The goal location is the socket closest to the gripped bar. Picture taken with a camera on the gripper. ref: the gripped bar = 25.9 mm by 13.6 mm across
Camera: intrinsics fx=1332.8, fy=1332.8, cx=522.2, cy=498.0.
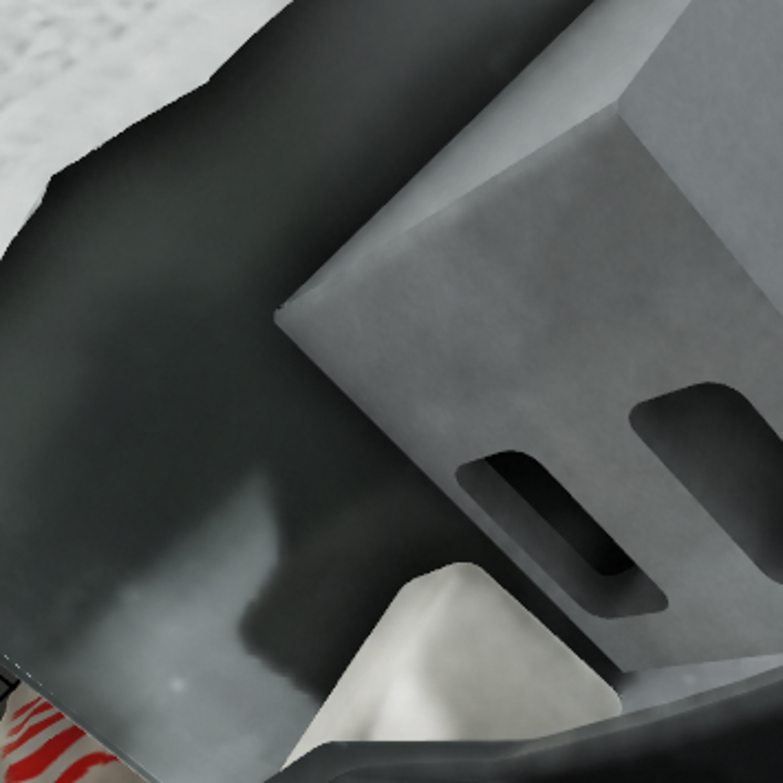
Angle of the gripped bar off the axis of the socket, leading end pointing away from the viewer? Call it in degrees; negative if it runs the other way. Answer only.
0

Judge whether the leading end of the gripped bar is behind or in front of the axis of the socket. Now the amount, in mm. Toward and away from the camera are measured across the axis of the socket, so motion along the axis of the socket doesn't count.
behind, 1.9 mm

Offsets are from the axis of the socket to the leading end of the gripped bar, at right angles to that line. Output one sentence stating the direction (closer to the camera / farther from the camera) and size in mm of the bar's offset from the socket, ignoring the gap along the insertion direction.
The bar is 1.9 mm farther from the camera.

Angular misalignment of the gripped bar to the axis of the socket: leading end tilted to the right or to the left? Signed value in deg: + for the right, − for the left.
0

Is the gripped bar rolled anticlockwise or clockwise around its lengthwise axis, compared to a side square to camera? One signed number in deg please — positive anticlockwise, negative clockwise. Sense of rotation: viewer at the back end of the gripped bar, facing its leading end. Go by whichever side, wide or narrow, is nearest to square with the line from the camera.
-23

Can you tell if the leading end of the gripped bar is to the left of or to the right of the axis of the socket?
right

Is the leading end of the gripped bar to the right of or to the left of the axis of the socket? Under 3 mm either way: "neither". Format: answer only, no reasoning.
neither

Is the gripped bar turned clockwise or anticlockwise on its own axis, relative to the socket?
anticlockwise

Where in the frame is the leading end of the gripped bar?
(523, 633)

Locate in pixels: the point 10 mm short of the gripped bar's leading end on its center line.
(479, 707)

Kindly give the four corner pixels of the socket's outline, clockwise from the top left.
(444, 470), (522, 443), (679, 608), (595, 622)

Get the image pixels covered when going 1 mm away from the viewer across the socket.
4.6

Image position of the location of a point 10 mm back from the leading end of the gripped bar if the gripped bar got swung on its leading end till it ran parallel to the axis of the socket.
(479, 707)

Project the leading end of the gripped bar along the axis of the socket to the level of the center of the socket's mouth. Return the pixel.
(569, 554)

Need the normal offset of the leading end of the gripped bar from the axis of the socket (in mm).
2.5 mm
